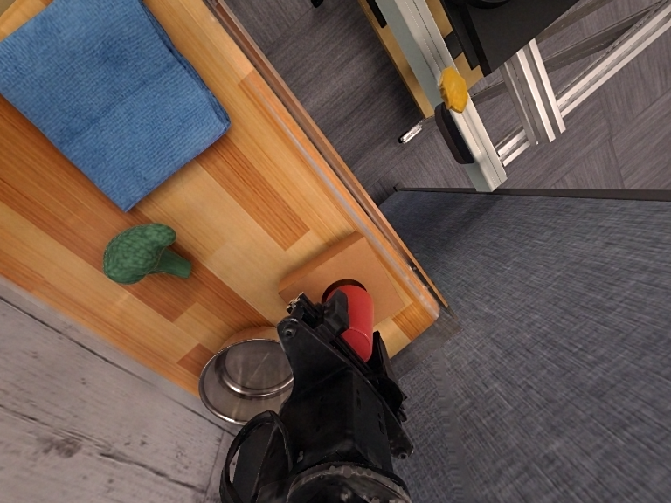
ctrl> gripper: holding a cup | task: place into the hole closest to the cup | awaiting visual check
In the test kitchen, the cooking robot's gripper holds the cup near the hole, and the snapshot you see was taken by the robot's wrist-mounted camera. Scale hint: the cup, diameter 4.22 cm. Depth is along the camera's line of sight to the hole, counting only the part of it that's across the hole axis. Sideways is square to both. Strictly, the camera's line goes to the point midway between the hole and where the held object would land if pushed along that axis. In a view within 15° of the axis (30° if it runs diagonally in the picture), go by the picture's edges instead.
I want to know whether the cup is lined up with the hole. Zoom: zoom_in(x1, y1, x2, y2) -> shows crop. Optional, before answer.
zoom_in(290, 240, 400, 350)
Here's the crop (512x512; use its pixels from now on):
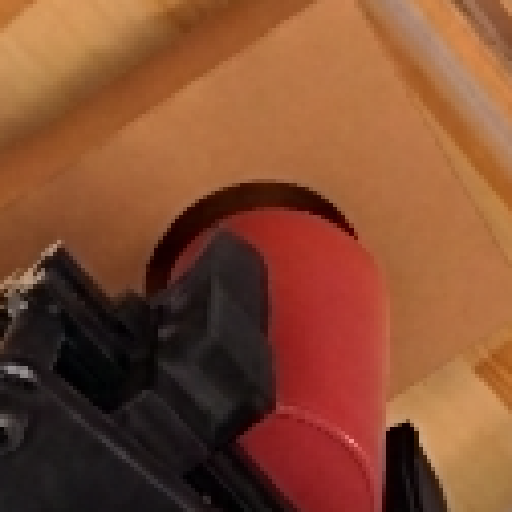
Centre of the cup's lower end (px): [276, 311]
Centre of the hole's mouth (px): [255, 285]
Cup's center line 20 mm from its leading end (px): [273, 372]
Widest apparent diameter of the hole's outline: 225 px
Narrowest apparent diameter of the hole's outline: 196 px
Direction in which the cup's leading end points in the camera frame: [0.09, -0.28, 0.96]
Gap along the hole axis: 6 mm
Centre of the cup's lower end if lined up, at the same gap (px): [262, 300]
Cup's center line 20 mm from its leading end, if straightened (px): [304, 371]
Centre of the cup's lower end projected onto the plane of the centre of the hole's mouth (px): [269, 296]
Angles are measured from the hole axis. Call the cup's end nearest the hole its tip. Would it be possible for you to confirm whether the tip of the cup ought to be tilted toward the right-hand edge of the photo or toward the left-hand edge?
It ought to be tilted toward the left-hand edge.
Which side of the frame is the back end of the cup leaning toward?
Left
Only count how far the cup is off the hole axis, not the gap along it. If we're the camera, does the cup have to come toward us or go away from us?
toward us
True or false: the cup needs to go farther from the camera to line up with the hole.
False
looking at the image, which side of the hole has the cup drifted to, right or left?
right
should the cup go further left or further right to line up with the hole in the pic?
further left
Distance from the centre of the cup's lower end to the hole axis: 4 mm
